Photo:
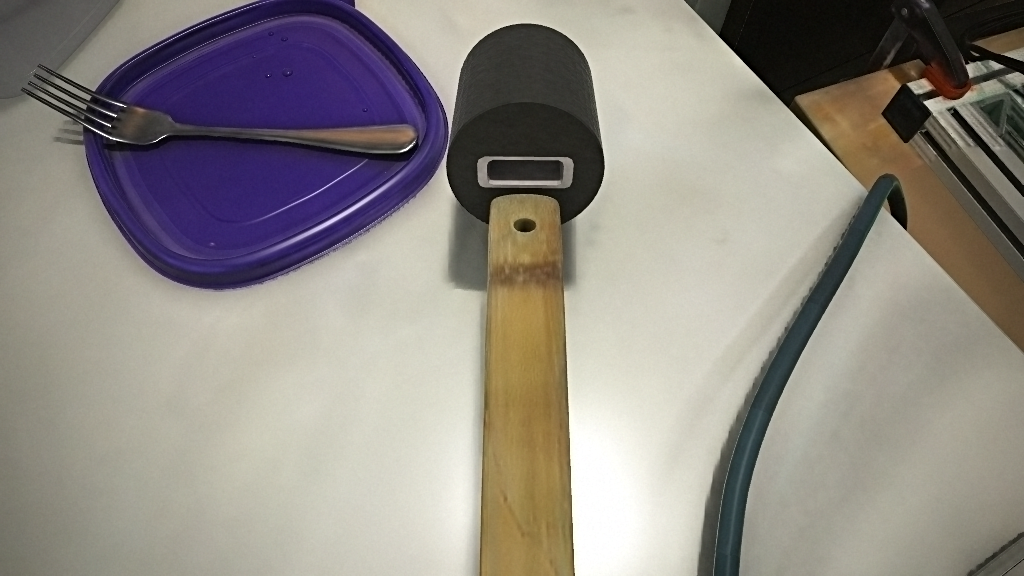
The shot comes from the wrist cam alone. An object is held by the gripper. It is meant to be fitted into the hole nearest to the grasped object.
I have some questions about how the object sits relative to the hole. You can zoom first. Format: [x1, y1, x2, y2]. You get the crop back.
[400, 130, 660, 390]
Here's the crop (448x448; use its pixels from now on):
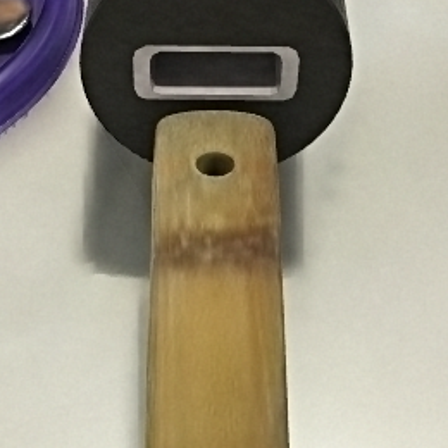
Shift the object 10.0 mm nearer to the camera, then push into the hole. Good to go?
Yes. It's already straight, so go ahead.
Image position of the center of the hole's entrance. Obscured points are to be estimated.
[215, 73]
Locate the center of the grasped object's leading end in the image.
[214, 122]
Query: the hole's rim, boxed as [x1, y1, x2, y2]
[149, 51, 283, 95]
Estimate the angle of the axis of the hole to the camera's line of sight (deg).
35
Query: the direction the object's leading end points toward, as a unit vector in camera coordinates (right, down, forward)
[0.01, -0.70, 0.71]
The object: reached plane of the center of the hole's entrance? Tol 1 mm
No
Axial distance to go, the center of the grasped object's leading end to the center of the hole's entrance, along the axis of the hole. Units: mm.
3.3 mm
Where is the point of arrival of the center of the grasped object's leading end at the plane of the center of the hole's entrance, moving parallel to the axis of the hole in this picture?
[214, 112]
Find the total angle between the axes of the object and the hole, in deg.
1
